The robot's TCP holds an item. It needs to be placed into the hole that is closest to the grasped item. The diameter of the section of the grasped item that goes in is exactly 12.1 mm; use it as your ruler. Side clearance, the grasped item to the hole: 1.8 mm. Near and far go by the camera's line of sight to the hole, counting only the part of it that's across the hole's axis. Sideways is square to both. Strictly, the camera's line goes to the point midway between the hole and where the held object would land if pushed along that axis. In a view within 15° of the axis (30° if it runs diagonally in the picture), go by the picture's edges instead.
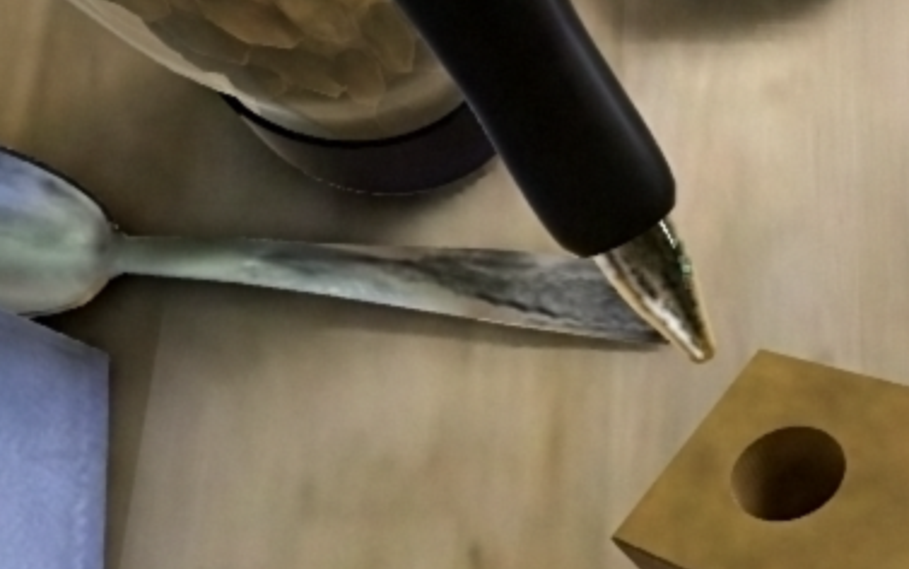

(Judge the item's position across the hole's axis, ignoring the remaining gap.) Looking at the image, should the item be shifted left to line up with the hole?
No
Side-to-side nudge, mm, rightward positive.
3.0 mm
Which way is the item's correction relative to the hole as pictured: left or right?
Right
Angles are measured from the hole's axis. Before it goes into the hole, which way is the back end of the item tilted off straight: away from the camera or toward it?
The back end is tilted 14° away from the camera.
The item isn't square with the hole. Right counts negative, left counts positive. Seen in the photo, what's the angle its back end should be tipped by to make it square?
-6°
